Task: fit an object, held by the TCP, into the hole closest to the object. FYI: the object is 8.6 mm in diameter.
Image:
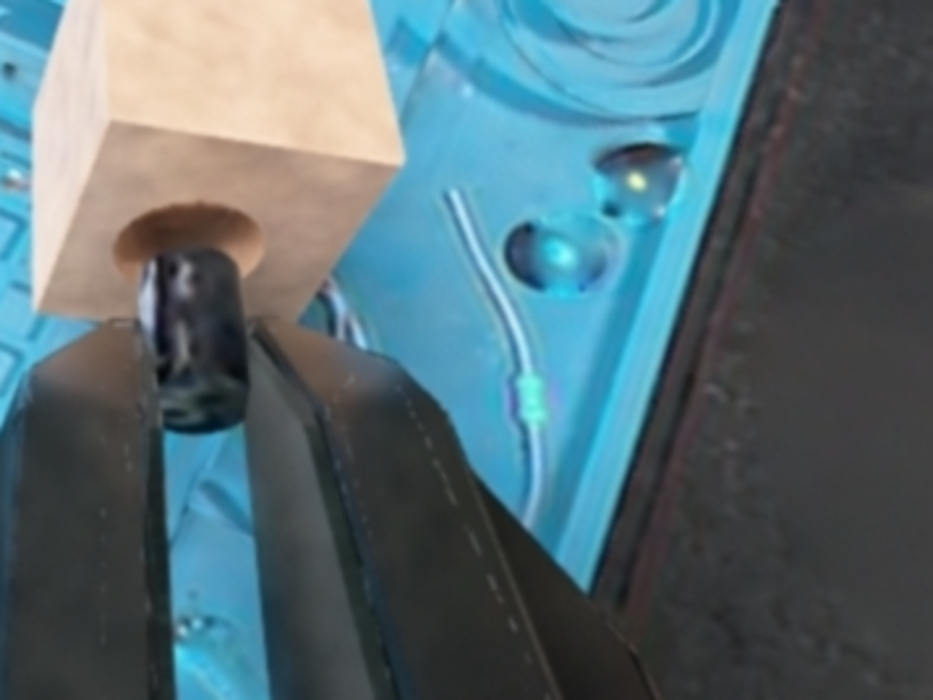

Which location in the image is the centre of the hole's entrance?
(189, 250)

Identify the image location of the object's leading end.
(189, 280)

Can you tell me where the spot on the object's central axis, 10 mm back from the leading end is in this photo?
(198, 379)

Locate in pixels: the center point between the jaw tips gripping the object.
(192, 343)

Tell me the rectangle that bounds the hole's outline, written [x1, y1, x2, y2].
[113, 202, 264, 294]

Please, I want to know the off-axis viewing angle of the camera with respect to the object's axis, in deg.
51

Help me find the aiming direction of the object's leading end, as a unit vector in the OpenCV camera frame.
[-0.04, -0.77, 0.63]

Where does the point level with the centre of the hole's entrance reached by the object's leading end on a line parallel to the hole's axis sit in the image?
(187, 250)

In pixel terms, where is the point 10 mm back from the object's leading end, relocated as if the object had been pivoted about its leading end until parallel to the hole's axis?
(199, 383)

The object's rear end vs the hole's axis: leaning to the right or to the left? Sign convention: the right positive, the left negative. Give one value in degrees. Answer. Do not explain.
0
